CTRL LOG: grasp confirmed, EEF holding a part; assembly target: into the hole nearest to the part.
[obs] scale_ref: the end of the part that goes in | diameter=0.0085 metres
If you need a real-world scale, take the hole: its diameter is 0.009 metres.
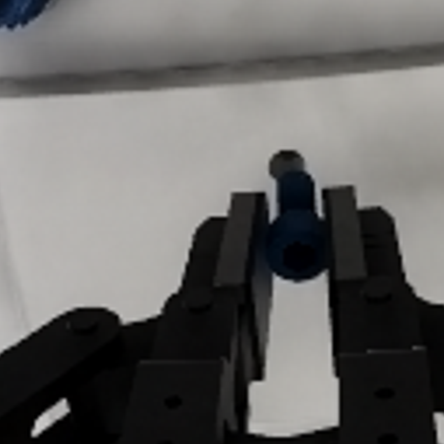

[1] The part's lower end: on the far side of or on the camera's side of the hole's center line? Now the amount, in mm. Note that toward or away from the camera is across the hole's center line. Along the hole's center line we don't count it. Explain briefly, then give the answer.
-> Leading end at (295, 184), hole at (287, 167)
Gap along the axis ≈ 17.8 mm
Pushed straight in, it lands at (294, 151)
Its miss has a component of 15.2 px towards the camera
Scale that way ≈ 3.7 px/mm
Offset = 15.2 / 3.7 = 4.1 mm
Final answer: 4.1 mm to the camera's side
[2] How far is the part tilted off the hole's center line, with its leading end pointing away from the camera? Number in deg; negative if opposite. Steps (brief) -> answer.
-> Leading end at (295, 184)
20 mm back along its center line: (297, 233)
If it were straight, that would be at (296, 226)
The difference has a component of 6.4 px away from the camera
At about 4.19 px/mm, that's 6.4 / 4.19 = 1.5 mm
Its tail end leans asin(1.5 / 20) = 4° that way, so its leading end points towards the camera
Final answer: -4
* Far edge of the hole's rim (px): (287, 183)
